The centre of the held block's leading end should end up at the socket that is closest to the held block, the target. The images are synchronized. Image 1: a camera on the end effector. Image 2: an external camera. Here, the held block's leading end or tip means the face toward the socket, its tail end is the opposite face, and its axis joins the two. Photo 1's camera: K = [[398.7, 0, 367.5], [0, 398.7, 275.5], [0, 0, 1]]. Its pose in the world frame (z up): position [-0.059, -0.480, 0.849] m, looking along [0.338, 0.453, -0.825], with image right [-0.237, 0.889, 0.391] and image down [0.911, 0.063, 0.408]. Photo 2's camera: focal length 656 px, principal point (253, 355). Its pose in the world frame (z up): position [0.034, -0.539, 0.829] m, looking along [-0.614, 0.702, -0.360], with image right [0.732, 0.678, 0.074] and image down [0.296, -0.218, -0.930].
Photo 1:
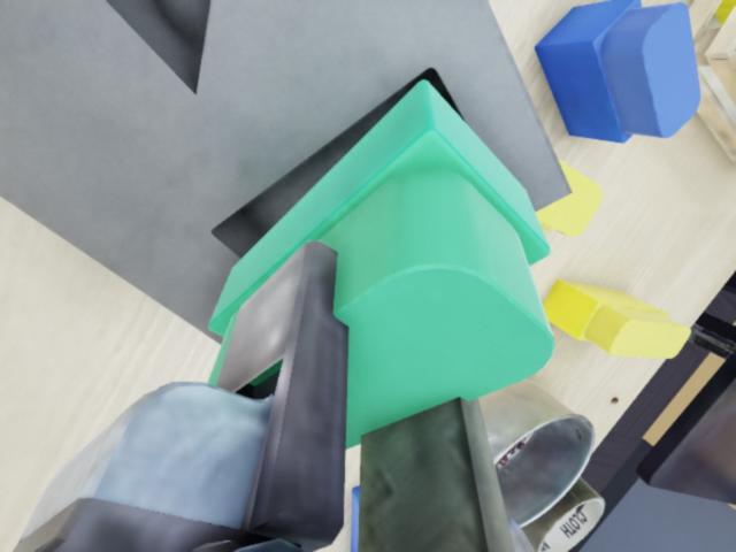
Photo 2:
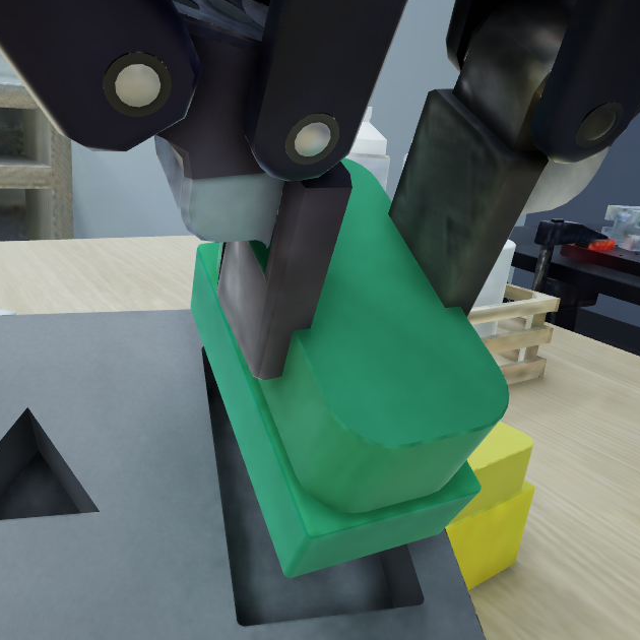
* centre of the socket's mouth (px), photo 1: (352, 213)
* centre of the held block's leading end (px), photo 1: (363, 235)
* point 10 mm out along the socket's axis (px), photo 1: (351, 236)
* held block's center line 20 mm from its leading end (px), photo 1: (357, 302)
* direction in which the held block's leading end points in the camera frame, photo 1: [0.05, -0.70, 0.71]
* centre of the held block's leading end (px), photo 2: (304, 408)
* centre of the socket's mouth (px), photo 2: (298, 457)
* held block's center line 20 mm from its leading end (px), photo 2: (327, 347)
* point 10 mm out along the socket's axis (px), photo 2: (306, 430)
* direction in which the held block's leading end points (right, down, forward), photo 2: [-0.15, 0.60, 0.79]
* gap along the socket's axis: 12.7 mm
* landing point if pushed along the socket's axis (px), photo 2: (295, 443)
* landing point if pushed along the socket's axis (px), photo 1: (363, 206)
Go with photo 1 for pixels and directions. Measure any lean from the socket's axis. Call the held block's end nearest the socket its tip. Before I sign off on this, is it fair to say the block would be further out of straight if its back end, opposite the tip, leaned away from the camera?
Yes
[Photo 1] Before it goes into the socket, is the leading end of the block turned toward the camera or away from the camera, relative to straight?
toward
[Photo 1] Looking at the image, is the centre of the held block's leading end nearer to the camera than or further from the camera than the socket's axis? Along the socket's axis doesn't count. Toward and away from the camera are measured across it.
nearer
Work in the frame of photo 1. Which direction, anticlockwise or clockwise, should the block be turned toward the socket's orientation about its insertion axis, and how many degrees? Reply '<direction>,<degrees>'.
clockwise,10
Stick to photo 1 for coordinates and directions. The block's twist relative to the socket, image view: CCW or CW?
CCW
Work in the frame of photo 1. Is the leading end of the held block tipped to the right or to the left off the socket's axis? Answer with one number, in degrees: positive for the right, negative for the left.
2
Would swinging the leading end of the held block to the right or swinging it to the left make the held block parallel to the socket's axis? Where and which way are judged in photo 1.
left
